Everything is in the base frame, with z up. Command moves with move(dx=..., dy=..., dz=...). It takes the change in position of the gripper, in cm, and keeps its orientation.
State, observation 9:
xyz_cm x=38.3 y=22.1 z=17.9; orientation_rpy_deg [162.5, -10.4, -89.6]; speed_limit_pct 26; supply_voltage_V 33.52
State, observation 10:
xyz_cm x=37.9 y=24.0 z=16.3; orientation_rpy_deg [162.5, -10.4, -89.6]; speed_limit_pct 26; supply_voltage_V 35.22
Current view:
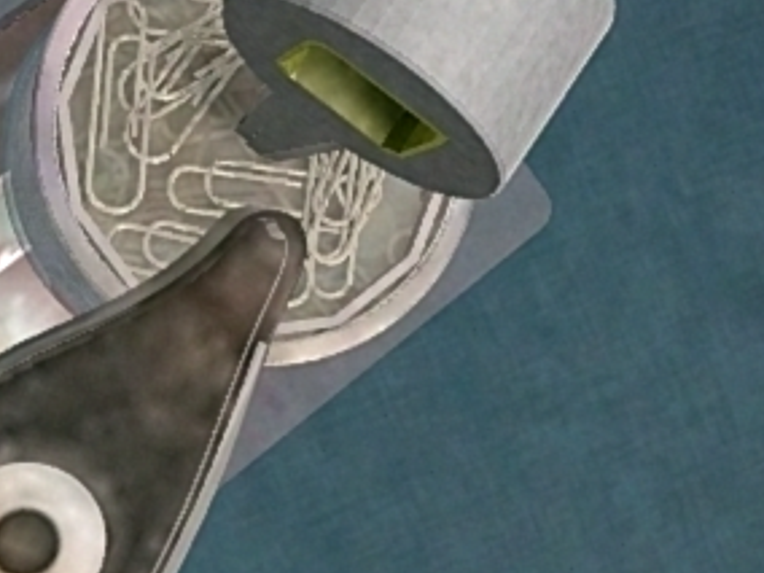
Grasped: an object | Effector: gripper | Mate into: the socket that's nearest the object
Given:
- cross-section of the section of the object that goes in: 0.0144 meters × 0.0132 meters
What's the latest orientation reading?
[162.5, -10.4, -89.6]
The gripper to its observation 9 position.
move(dx=0.4, dy=-1.9, dz=1.6)
